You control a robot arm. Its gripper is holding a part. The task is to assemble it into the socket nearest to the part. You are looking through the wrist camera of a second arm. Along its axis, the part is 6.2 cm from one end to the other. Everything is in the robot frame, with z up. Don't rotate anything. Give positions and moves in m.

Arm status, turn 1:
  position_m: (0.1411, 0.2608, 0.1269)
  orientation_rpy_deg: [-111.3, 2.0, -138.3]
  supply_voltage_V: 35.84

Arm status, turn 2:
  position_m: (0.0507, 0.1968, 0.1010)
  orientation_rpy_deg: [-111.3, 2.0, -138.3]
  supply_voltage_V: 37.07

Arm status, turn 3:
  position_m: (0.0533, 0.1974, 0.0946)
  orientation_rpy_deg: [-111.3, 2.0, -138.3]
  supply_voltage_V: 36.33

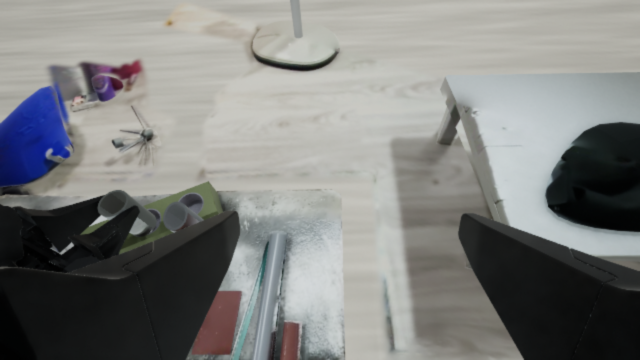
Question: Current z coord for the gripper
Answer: 0.0946 m
